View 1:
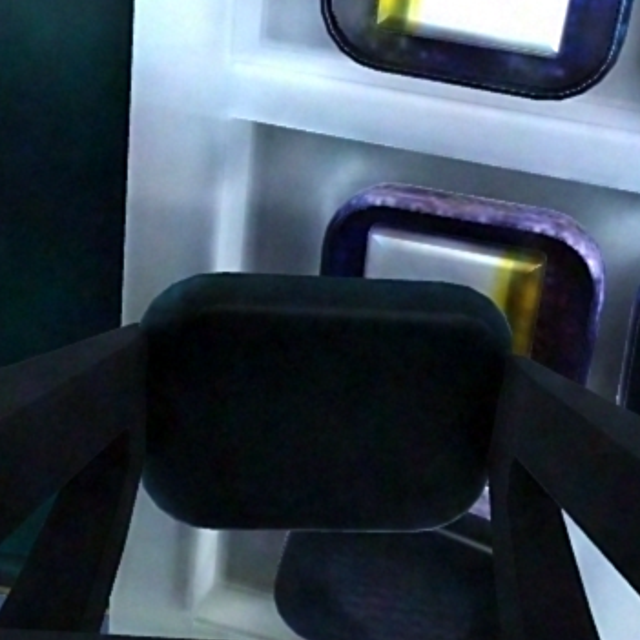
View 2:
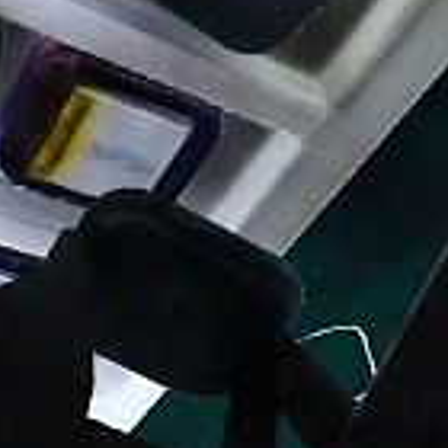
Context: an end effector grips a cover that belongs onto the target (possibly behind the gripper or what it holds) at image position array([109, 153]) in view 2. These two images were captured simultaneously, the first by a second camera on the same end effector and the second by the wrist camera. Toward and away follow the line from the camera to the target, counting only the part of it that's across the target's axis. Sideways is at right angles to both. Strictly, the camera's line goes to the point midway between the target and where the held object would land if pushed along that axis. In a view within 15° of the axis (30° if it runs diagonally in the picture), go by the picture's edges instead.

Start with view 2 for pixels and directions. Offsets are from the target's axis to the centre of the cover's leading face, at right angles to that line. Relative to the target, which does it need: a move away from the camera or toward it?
toward
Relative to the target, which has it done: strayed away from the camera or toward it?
away
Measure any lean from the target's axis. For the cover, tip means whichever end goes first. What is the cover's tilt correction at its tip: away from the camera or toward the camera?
The tip needs 16° toward the camera.
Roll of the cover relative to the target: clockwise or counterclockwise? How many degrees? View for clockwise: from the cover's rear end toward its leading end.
0°
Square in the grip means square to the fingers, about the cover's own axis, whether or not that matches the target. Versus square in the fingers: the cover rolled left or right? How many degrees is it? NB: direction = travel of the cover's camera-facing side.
Left, 1°
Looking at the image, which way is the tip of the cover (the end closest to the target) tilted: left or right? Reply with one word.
right
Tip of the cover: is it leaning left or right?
Right.
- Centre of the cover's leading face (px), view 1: (323, 407)
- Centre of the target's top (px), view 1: (444, 320)
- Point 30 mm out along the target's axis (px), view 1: (409, 408)
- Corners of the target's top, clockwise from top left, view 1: (367, 227), (547, 260), (520, 410), (350, 375)
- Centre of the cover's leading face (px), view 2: (169, 298)
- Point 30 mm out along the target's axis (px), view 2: (126, 248)
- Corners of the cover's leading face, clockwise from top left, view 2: (109, 168), (325, 278), (220, 410), (24, 316)
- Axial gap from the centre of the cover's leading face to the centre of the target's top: 38.3 mm
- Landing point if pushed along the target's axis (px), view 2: (143, 174)
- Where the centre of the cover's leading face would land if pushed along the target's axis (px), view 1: (388, 295)
